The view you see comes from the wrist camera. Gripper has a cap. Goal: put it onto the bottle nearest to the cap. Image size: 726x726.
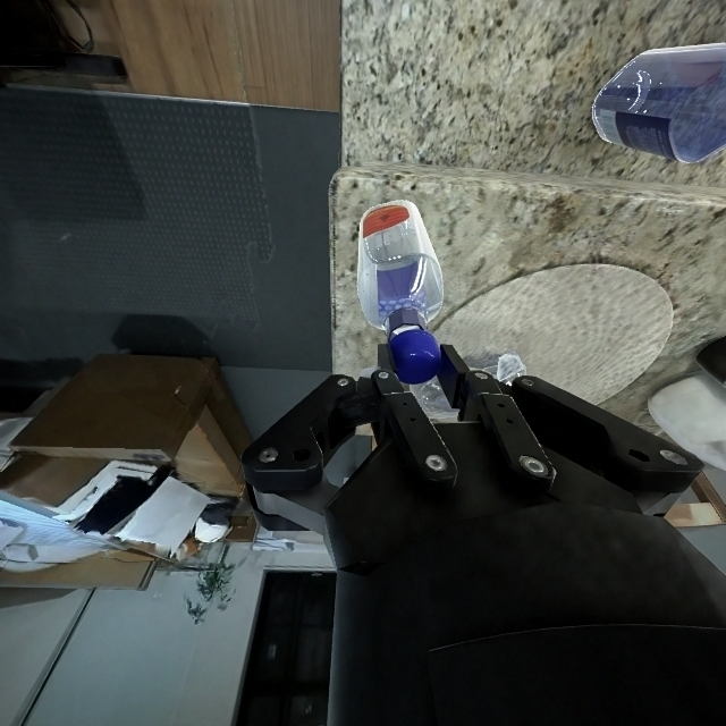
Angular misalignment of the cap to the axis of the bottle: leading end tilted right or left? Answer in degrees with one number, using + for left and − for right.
0.9

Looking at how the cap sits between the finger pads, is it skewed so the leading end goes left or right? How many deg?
left, 0.1°

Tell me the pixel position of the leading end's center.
(411, 347)

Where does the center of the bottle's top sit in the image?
(407, 338)

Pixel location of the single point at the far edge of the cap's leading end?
(414, 363)

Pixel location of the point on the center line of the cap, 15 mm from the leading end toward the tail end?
(415, 364)

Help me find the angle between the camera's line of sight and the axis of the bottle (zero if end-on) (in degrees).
41.6°

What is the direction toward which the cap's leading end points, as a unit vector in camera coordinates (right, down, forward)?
[-0.01, -0.72, 0.70]

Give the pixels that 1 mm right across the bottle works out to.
1.6

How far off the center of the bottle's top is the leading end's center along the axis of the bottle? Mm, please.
8.5 mm

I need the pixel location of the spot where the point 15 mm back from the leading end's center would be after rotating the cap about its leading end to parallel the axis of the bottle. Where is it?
(414, 364)

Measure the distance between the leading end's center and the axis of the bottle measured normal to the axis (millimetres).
1.9 mm
